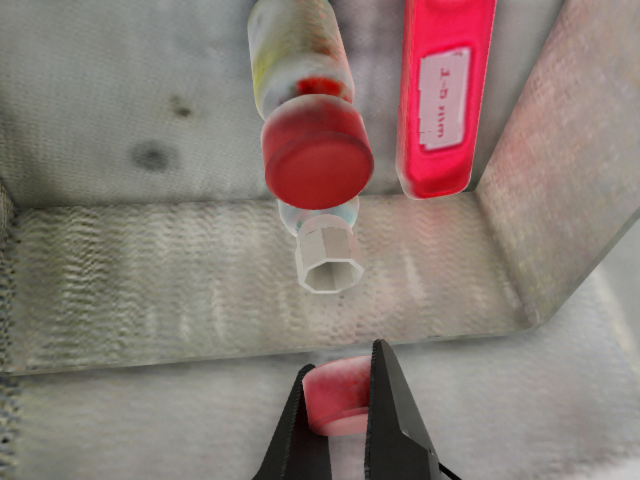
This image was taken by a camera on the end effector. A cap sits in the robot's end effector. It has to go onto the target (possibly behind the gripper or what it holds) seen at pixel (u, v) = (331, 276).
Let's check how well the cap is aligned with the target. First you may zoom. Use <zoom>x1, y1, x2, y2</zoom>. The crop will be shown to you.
<zoom>240, 150, 520, 430</zoom>
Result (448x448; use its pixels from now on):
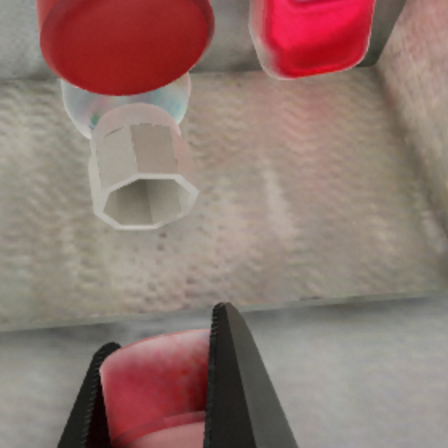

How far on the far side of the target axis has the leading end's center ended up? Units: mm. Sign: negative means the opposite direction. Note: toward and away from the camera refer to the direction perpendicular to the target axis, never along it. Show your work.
Leading end at (171, 354), target at (146, 202)
Gap along the axis ≈ 24.2 mm
Pushed straight on, it lands at (148, 223)
Its miss has a component of 20.6 px away from the camera
Scale that way ≈ 3.11 px/mm
Offset = 20.6 / 3.11 = 6.6 mm
Answer: 6.6

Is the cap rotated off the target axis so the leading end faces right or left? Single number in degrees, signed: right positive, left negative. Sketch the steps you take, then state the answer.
Leading end at (171, 354)
10 mm back along its center line: (184, 419)
If it were straight, that would be at (182, 417)
The difference has a component of 1.0 px right
At about 6.67 px/mm, that's 1.0 / 6.67 = 0.1 mm
Its back end leans asin(0.1 / 10) = 1° that way, so its leading end points left
Answer: -1

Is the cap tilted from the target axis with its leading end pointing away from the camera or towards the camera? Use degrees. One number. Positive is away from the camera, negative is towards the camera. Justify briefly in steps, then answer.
If it were straight, the cap would be seen about 68° from end-on
It's seen about 73° from end-on
Its back end leans 73 - 68 = 5° away from the camera, so its leading end points towards the camera
Answer: -5

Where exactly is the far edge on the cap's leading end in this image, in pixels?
(175, 374)

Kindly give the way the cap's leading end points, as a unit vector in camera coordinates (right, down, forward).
[-0.16, -0.85, 0.51]

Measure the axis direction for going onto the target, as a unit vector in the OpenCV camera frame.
[-0.13, -0.79, 0.59]

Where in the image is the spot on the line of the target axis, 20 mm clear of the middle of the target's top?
(165, 312)
